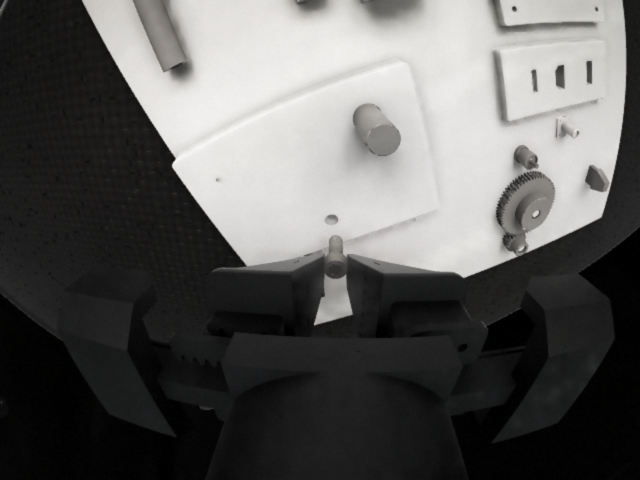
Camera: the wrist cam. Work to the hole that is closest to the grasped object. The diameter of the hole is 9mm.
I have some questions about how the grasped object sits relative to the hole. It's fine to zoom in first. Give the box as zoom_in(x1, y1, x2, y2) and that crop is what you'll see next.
zoom_in(260, 190, 370, 300)
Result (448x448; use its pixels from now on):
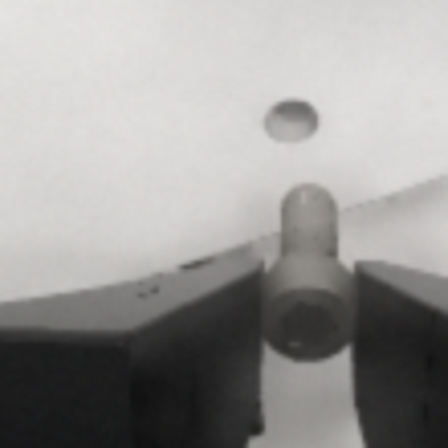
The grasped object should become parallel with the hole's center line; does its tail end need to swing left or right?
right
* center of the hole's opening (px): [291, 122]
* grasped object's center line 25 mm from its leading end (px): [308, 310]
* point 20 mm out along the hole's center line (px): [303, 201]
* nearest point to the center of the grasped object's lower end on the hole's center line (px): [306, 215]
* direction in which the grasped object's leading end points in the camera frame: [0.05, -0.55, 0.84]
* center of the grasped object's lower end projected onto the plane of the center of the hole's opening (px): [294, 113]
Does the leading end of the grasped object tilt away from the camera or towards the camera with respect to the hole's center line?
away
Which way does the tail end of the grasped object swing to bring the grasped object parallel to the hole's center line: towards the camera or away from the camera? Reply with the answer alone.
away
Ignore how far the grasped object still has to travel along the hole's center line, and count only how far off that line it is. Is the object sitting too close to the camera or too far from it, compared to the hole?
Too close
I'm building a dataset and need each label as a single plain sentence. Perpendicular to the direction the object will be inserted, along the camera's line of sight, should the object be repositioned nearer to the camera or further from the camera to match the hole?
It should be repositioned further from the camera.
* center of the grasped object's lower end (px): [309, 206]
